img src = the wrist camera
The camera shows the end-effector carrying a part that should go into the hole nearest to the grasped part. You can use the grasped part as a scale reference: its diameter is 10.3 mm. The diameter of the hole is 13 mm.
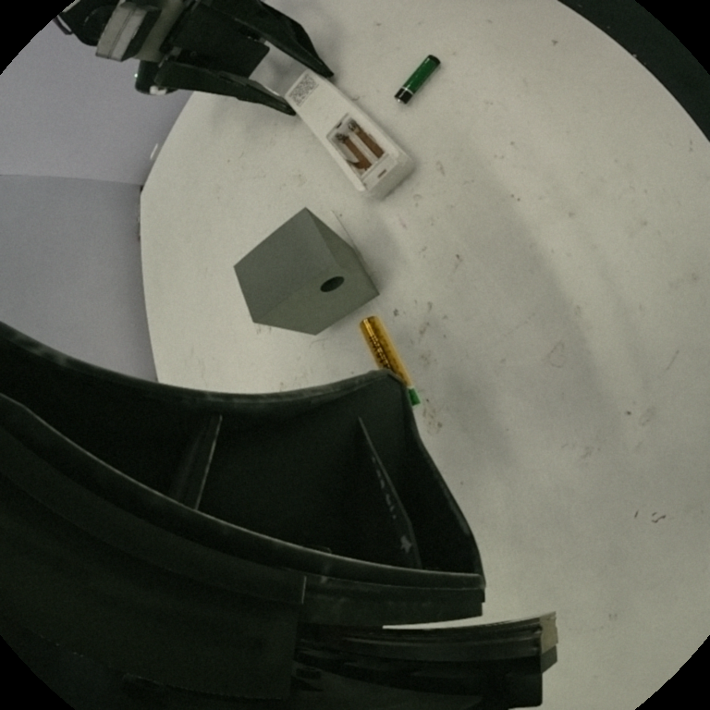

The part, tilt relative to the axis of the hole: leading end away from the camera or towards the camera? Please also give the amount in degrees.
9° away
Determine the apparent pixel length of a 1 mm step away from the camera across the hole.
0.9
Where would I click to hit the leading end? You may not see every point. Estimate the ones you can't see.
(368, 322)
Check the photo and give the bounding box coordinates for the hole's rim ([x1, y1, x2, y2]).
[320, 276, 344, 292]
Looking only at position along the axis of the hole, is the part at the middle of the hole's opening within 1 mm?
No
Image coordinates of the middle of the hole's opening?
(332, 284)
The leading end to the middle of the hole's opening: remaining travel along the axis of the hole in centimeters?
2.76 cm
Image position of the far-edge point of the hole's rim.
(335, 289)
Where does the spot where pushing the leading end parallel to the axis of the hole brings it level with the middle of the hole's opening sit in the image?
(342, 273)
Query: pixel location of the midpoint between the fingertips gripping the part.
(369, 370)
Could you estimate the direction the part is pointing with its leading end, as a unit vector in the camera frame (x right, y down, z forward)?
[-0.37, -0.85, 0.38]
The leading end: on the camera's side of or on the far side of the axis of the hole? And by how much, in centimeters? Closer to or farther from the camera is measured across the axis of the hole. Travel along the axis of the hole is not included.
0.55 cm to the camera's side
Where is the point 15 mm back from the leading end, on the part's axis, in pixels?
(382, 350)
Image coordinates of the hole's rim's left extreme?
(320, 290)
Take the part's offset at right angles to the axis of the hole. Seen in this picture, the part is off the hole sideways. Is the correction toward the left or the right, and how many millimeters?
Toward the left, 6.9 mm
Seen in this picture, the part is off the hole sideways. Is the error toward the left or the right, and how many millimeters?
Toward the right, 6.9 mm
